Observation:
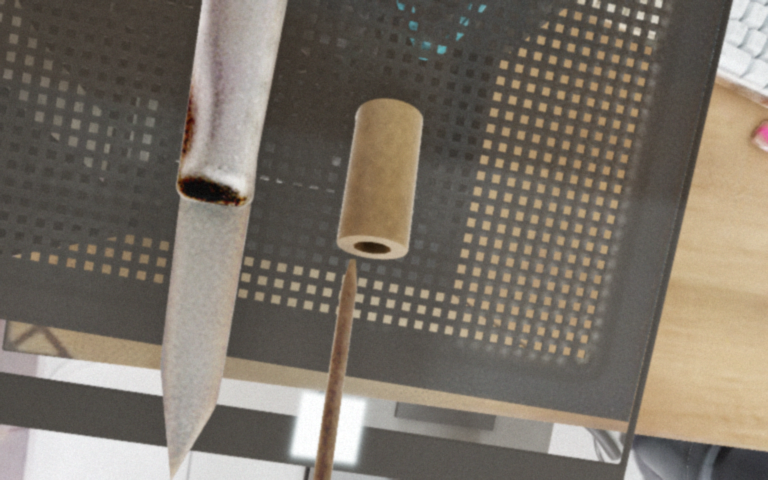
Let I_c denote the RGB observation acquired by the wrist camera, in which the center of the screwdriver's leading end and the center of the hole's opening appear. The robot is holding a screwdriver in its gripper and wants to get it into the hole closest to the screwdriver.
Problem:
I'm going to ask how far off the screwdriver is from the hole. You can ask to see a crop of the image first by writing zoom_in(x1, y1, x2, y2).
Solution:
zoom_in(280, 210, 400, 330)
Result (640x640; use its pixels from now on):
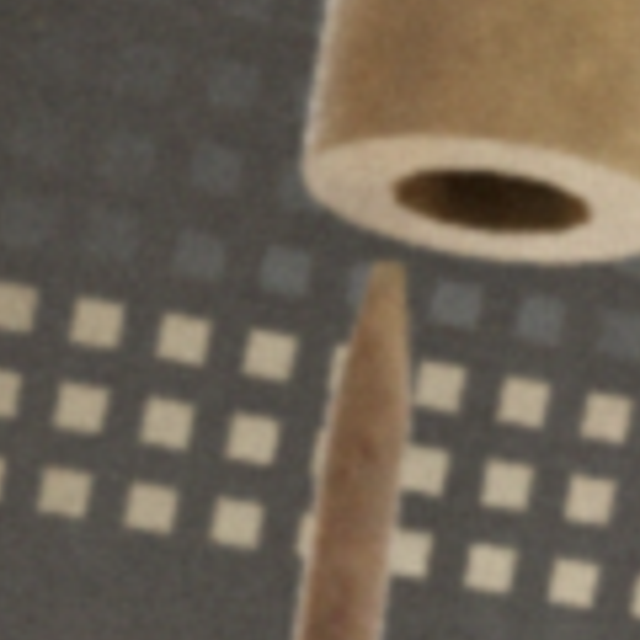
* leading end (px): [389, 267]
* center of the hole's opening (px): [491, 202]
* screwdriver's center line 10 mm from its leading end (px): [362, 448]
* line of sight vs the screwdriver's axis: 66°
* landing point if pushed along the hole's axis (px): [395, 228]
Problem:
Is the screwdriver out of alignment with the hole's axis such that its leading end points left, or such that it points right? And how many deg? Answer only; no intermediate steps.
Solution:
0°
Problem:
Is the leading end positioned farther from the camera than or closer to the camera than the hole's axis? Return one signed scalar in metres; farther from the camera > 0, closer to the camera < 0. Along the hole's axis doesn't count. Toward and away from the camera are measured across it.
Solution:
0.0065
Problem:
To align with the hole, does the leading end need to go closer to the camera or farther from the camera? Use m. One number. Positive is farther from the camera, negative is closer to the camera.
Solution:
-0.0065
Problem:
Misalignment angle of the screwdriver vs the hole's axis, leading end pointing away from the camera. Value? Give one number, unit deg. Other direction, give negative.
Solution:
7
